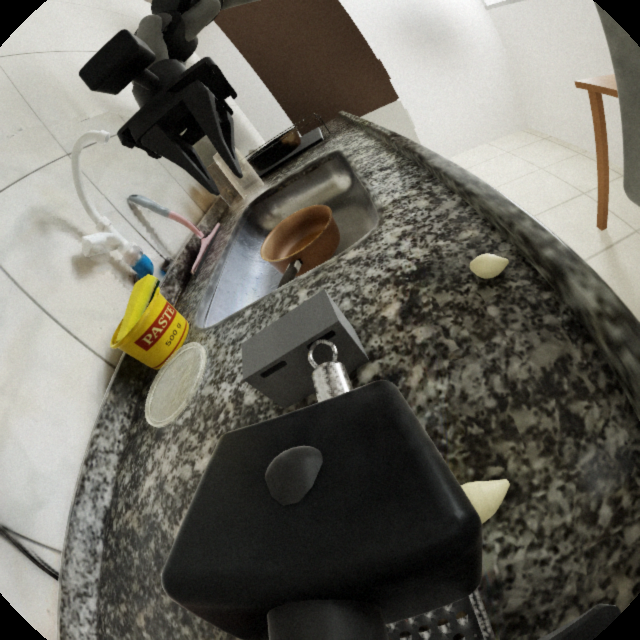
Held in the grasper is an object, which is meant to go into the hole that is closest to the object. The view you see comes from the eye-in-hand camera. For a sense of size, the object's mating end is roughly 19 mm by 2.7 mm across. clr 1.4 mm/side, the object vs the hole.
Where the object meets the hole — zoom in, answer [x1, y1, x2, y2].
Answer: [260, 300, 370, 410]
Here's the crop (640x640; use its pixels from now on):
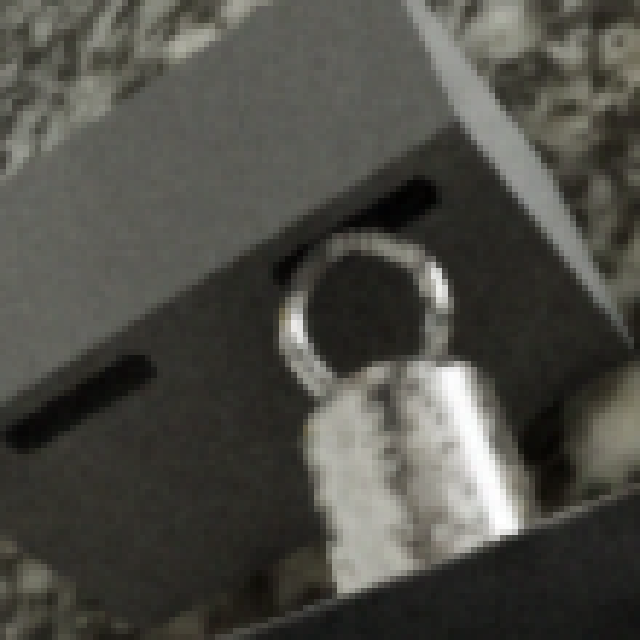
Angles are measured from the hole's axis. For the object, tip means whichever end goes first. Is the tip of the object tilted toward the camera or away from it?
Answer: toward
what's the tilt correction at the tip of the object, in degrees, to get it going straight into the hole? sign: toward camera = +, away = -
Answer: -6°
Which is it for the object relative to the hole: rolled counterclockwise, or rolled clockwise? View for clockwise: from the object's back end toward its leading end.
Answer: Clockwise
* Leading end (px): [338, 234]
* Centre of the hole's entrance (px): [355, 235]
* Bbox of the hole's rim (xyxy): [270, 177, 440, 291]
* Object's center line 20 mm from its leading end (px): [381, 370]
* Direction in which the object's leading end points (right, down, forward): [-0.23, -0.67, 0.71]
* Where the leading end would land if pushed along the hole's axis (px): [335, 226]
